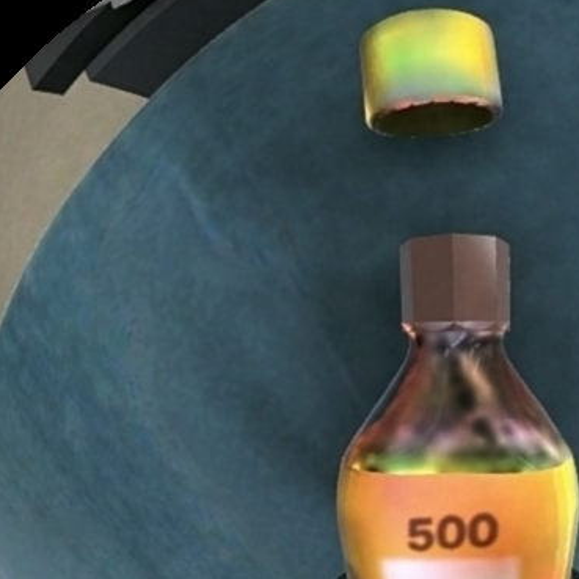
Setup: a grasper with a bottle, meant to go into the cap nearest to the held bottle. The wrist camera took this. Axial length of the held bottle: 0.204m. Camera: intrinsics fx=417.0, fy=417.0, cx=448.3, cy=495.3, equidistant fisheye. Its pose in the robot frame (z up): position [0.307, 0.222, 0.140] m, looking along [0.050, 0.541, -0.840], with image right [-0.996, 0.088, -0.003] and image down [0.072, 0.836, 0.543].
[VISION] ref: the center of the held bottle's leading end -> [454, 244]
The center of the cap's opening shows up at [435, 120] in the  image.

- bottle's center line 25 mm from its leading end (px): [456, 337]
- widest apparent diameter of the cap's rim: 119 px
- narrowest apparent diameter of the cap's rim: 33 px
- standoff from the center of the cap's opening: 34.0 mm
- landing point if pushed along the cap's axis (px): [442, 122]
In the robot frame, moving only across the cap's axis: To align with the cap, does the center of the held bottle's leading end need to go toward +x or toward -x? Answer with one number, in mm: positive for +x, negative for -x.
1.6
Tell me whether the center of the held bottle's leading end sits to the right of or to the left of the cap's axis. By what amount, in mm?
1.6 mm right
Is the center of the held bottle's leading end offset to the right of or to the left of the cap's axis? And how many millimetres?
1.6 mm right
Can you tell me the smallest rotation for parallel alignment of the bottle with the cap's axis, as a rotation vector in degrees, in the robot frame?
[-9, 0, 4]
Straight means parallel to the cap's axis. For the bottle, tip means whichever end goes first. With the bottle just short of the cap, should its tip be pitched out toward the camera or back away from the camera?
Out toward the camera
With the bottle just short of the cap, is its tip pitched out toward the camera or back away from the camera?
Back away from the camera
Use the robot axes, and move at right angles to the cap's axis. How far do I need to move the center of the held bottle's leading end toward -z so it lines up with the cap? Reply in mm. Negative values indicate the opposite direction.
-1.9
